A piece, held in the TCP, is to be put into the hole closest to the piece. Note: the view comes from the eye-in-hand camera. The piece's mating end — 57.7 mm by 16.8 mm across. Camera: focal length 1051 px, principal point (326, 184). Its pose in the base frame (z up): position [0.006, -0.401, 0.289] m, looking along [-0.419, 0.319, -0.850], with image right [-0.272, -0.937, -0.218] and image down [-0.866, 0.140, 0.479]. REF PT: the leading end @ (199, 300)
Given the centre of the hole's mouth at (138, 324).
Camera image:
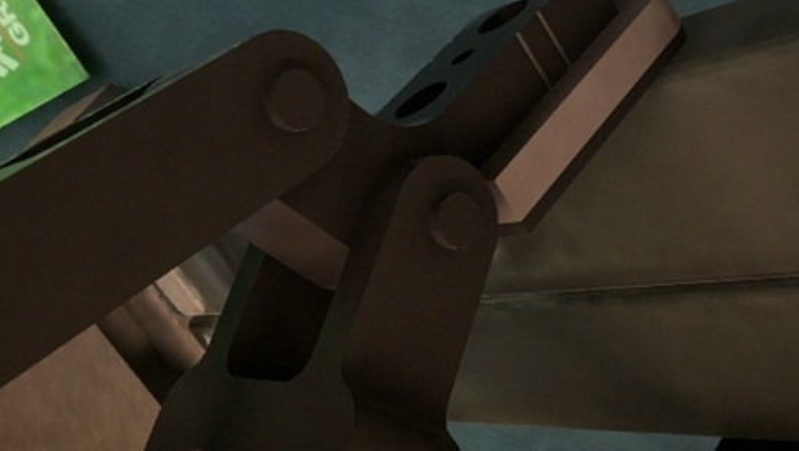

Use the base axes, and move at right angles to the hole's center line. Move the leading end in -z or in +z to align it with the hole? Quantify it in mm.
1.6 mm +z

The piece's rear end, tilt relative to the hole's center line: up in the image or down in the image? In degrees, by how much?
0 degrees

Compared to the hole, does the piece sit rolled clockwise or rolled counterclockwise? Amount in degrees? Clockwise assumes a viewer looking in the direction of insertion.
0 degrees

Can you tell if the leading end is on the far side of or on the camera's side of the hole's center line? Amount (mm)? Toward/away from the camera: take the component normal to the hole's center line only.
1.2 mm to the camera's side

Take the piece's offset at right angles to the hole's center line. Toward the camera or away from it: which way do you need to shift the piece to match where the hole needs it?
Away

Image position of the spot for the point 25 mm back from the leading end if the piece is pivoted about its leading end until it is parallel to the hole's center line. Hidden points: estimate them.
(264, 294)

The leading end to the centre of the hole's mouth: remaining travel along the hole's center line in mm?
30.4 mm

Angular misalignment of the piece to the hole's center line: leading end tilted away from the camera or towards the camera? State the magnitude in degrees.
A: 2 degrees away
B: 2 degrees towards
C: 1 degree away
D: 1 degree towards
A

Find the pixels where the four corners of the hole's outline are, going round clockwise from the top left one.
(41, 257), (92, 211), (226, 385), (183, 434)

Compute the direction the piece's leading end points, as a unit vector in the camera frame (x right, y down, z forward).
[-0.60, 0.13, 0.79]

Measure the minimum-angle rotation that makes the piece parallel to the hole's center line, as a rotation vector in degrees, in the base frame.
[2, 0, -1]

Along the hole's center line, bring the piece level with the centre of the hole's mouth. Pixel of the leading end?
(133, 307)

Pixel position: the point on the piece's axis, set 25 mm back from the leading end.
(260, 294)

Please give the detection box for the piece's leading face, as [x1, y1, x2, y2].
[100, 183, 288, 413]

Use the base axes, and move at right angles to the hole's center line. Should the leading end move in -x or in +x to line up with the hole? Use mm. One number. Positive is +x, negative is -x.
-4.3

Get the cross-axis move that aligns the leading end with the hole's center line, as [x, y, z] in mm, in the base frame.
[-4.3, -0.5, 1.6]
